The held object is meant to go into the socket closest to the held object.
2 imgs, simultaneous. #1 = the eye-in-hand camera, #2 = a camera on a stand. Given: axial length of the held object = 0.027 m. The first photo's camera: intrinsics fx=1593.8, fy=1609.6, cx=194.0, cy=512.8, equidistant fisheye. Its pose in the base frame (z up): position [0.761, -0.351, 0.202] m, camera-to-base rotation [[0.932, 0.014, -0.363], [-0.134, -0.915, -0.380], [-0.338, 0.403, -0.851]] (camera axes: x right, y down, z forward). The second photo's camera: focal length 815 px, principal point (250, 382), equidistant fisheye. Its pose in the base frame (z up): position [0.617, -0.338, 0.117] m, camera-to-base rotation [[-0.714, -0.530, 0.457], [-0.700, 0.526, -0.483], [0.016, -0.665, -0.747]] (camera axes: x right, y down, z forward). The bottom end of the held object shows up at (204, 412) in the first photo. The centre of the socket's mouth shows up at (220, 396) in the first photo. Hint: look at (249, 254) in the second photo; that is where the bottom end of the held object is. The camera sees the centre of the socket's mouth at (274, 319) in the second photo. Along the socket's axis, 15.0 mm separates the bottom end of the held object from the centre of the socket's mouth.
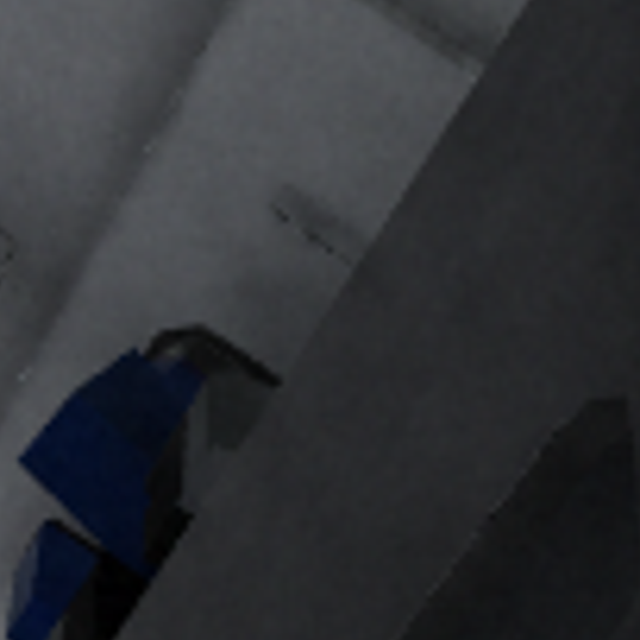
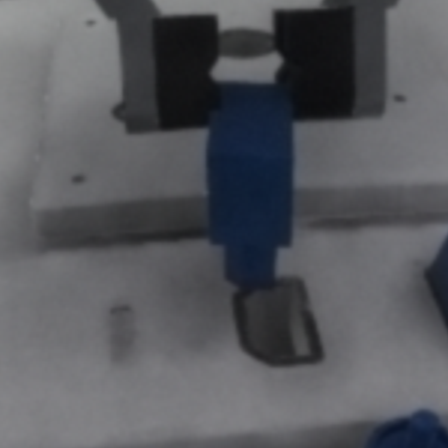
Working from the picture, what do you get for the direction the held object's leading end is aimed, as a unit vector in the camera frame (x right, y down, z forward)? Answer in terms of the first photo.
[0.37, -0.39, 0.84]

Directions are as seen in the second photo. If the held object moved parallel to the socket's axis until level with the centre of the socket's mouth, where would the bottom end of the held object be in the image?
(248, 318)

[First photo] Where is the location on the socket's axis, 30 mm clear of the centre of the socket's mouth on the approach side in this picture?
(137, 484)

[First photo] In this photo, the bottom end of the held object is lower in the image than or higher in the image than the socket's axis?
Higher

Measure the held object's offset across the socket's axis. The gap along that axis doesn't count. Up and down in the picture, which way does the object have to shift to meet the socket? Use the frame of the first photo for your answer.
Down

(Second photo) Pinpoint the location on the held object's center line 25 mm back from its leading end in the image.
(255, 128)

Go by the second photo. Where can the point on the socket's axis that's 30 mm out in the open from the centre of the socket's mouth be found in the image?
(281, 181)

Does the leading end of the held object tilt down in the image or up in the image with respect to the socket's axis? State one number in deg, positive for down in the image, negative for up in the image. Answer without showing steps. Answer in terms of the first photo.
0

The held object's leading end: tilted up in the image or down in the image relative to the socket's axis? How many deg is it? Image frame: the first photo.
0°

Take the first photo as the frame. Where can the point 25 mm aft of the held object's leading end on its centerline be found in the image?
(120, 489)

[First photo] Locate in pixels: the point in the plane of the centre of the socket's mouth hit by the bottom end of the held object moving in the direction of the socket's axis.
(242, 372)

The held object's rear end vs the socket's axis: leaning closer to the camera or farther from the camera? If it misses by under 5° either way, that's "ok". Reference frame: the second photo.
ok
